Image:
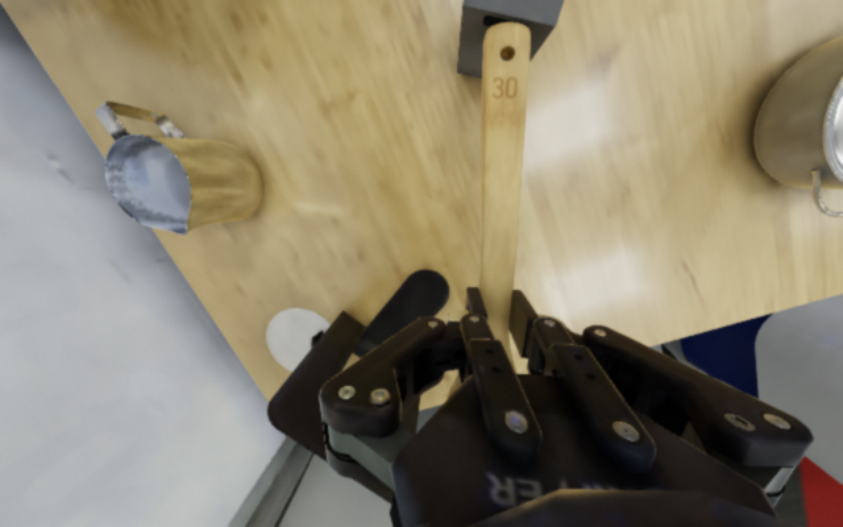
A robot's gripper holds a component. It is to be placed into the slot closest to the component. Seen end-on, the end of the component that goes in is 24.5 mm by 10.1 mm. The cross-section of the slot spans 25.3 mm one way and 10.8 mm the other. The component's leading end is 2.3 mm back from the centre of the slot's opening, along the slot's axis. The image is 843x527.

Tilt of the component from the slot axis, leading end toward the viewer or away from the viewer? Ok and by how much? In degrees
Away, 12 deg

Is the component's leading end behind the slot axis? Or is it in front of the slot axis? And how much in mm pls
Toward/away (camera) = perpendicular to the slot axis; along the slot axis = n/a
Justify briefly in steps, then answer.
Leading end at (506, 26), slot at (505, 24)
Gap along the axis ≈ 2.3 mm
Pushed straight in, it lands at (508, 21)
Its miss has a component of 3.7 px toward the viewer
Scale that way ≈ 0.99 px/mm
Offset = 3.7 / 0.99 = 3.7 mm
Final answer: In front, 3.7 mm

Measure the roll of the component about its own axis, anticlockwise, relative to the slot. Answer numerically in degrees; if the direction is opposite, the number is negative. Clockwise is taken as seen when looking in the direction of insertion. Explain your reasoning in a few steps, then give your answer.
Across its leading end, its midline runs from (492, 26) to (521, 26)
Matched to the slot, that would run from (492, 26) to (521, 26)
So it's rolled about 0°
Final answer: 0

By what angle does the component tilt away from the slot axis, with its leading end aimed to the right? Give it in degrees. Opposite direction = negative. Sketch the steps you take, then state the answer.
Leading end at (506, 26)
50 mm back along its center line: (502, 120)
If it were straight, that would be at (480, 124)
The difference has a component of 19.1 px to the right
At about 1.73 px/mm, that's 19.1 / 1.73 = 11.0 mm
Its tail end leans asin(11.0 / 50) = 13° that way, so its leading end points to the left
Final answer: -13

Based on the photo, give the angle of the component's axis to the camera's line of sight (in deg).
55 deg

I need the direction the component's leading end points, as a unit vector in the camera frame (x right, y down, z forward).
[0.03, -1.00, -0.08]

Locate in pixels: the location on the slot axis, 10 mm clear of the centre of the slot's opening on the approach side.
(499, 45)

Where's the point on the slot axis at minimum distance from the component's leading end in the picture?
(504, 29)
